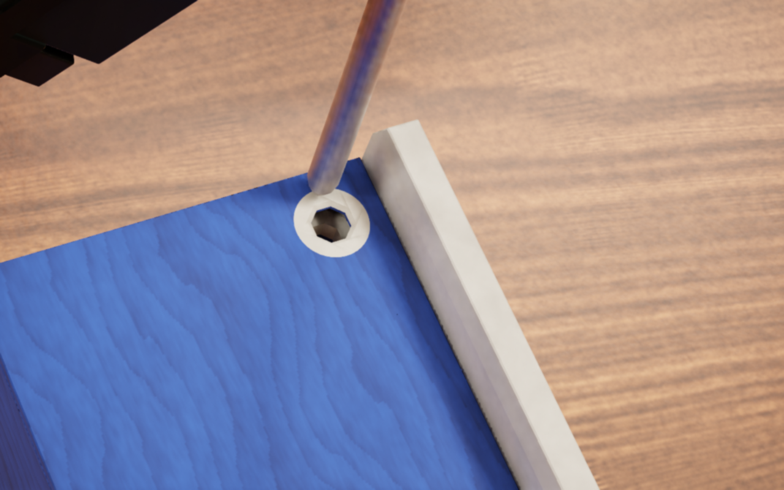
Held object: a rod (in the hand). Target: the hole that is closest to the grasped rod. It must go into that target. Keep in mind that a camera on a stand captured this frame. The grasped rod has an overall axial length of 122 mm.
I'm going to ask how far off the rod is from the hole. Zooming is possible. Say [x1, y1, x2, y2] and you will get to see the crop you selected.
[240, 120, 390, 270]
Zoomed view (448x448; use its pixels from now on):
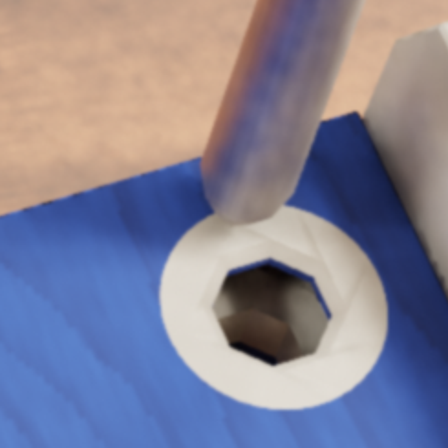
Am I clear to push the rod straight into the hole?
No. Shift the rod 5.6 mm right and 5.9 mm to the near side. Then guide it straight in.
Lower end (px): (235, 209)
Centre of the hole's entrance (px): (274, 305)
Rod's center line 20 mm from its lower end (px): (281, 83)
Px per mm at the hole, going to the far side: 11.2
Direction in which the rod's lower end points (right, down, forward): [-0.20, 0.45, 0.87]
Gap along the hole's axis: 1.4 mm
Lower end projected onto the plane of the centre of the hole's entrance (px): (232, 217)
